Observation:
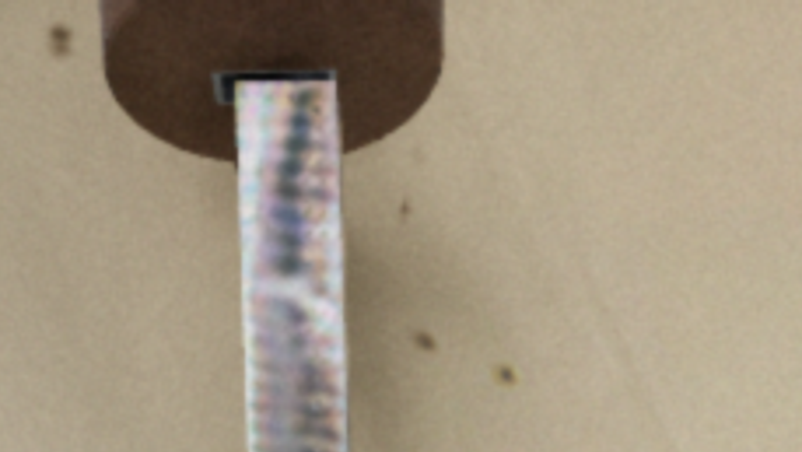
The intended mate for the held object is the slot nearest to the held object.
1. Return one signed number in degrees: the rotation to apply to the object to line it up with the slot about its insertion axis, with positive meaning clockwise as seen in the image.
11.9

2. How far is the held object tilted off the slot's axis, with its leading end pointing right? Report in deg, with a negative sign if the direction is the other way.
0.4
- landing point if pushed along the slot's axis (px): (287, 50)
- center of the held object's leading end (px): (288, 85)
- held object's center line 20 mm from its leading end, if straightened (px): (294, 265)
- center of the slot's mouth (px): (274, 87)

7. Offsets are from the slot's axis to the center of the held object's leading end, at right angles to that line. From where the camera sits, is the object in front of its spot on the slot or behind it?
in front

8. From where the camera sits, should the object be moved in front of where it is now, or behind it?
behind
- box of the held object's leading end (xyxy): [236, 66, 337, 102]
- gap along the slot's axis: 3.7 mm
